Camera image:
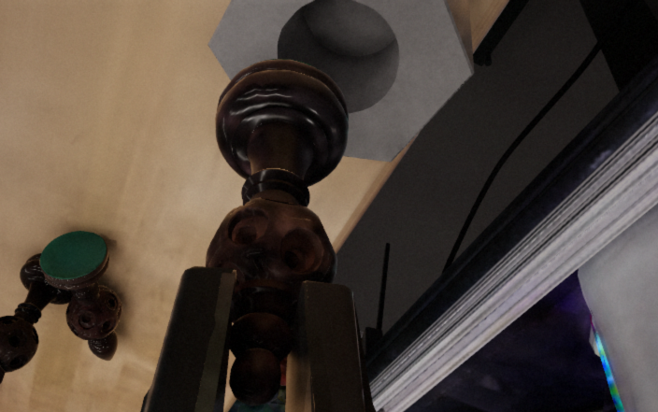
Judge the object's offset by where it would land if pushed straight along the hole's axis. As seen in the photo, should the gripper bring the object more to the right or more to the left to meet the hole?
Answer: It should bring it more to the right.

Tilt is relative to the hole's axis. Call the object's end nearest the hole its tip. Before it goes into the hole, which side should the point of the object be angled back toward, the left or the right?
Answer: It should be angled back toward the right.

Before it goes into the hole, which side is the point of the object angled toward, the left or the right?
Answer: It's angled toward the left.
